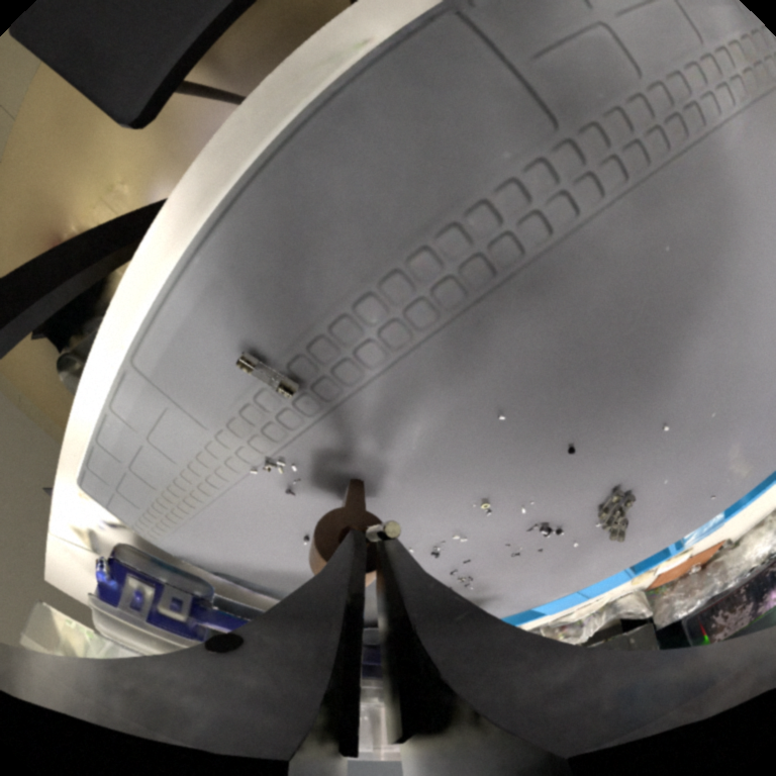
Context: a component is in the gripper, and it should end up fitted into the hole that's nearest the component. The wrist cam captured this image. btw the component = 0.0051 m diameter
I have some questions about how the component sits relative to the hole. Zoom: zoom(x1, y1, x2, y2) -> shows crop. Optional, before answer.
zoom(310, 460, 450, 600)
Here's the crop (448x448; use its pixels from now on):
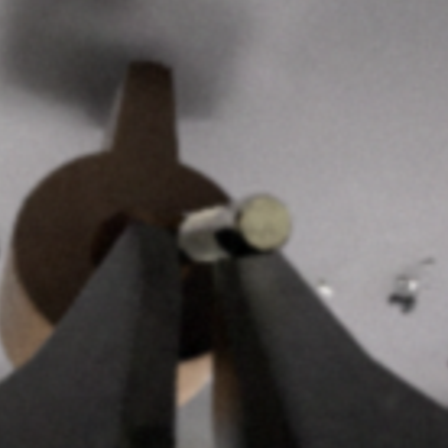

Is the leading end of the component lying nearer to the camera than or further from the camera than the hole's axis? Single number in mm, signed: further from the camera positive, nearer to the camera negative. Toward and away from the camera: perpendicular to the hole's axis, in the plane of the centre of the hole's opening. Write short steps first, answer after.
Leading end at (184,240), hole at (140,253)
Gap along the axis ≈ 11.1 mm
Pushed straight in, it lands at (159,288)
Its miss has a component of 24.2 px nearer to the camera
Scale that way ≈ 8.05 px/mm
Offset = 24.2 / 8.05 = 3.0 mm
So: -3.0

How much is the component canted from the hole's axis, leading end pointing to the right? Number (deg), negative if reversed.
-15

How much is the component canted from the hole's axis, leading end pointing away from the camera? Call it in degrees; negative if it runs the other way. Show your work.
Leading end at (184,240)
10 mm back along its center line: (222,232)
If it were straight, that would be at (210,189)
The difference has a component of 28.8 px nearer to the camera
At about 9.11 px/mm, that's 28.8 / 9.11 = 3.2 mm
Its back end leans asin(3.2 / 10) = 19° that way, so its leading end points further from the camera
So: 19

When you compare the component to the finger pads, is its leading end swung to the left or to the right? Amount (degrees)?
left, 18°

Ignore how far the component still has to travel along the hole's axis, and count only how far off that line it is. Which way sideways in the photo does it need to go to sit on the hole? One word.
left

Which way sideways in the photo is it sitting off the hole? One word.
right

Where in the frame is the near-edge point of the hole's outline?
(120,291)

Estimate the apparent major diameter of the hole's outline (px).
100 px

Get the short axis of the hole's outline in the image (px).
84 px

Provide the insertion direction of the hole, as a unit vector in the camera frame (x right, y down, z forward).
[-0.27, 0.77, 0.58]

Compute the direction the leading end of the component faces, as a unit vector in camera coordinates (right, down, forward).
[-0.39, 0.44, 0.81]

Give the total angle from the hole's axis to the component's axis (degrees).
24°
